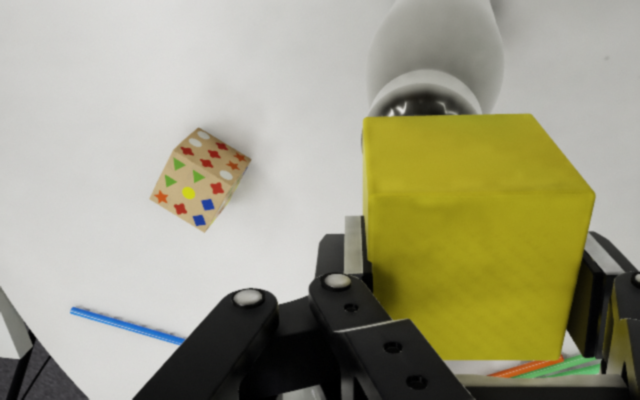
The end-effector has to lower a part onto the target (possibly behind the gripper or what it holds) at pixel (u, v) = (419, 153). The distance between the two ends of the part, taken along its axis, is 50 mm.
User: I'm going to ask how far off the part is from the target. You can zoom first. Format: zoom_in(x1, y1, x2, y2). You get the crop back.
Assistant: zoom_in(320, 30, 630, 340)
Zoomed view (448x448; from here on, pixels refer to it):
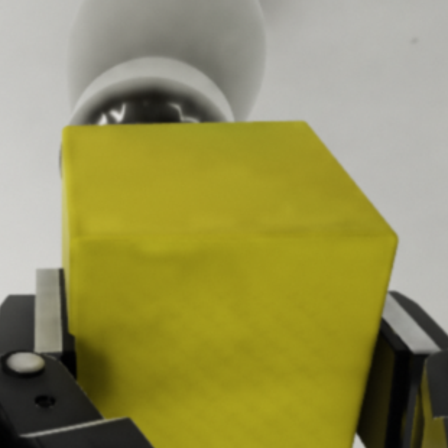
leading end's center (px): (175, 228)
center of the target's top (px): (144, 178)
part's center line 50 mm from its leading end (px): (219, 368)
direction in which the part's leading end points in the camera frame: [0.04, -0.48, 0.88]
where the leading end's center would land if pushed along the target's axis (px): (177, 197)
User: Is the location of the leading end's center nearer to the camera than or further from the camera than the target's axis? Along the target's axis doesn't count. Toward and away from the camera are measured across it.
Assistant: further
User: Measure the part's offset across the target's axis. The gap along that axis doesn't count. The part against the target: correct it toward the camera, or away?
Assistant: toward the camera
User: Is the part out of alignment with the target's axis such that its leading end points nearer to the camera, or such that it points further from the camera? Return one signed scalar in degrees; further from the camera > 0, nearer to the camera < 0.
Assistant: -1
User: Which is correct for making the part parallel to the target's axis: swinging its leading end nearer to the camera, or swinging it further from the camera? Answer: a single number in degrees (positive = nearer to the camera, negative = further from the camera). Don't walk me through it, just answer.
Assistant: -1
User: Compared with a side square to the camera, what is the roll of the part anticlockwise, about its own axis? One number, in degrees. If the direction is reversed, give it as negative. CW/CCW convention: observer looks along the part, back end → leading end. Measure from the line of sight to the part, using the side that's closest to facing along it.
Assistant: -19
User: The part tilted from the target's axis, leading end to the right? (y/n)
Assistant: no
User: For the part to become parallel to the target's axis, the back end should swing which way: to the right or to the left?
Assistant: left
